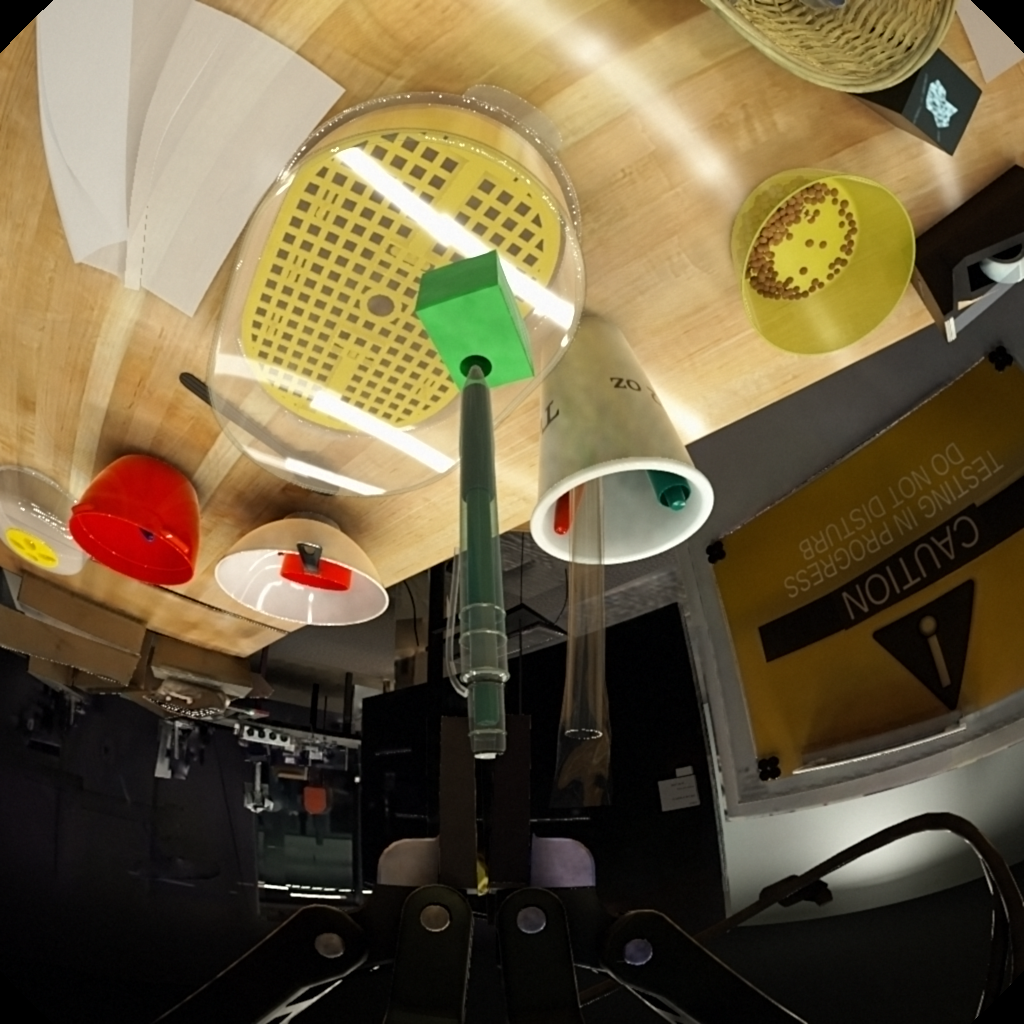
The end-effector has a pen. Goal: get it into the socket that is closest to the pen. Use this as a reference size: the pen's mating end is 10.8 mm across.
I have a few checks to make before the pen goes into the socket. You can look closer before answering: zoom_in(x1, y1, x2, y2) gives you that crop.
zoom_in(400, 250, 590, 440)
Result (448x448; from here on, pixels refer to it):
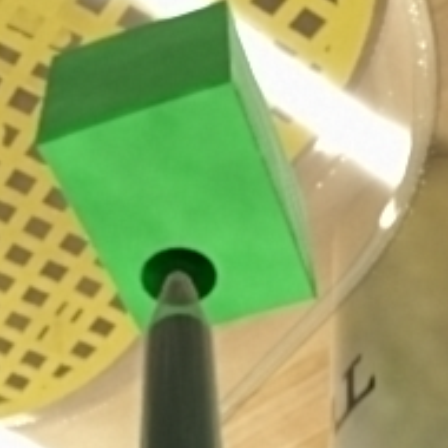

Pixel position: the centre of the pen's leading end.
[178, 276]

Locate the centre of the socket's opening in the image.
[178, 277]

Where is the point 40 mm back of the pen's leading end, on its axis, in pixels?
[180, 431]

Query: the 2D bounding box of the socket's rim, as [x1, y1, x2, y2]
[140, 247, 217, 306]

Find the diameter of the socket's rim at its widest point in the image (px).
77 px

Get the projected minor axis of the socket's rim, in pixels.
59 px

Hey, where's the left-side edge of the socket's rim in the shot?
[139, 277]

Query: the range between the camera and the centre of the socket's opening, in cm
19.8 cm

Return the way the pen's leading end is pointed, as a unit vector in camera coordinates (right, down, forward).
[-0.07, -0.76, 0.65]

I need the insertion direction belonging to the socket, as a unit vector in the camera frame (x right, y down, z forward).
[-0.05, -0.83, 0.55]

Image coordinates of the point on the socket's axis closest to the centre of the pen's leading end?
[178, 314]

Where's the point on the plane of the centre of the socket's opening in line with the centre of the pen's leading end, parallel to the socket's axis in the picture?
[178, 239]

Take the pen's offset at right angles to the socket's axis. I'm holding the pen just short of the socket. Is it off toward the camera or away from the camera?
It's off toward the camera.

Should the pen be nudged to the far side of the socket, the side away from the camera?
Yes

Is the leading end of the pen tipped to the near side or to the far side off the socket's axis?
far side

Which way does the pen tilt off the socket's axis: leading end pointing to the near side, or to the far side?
far side

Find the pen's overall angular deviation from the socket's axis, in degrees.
7°
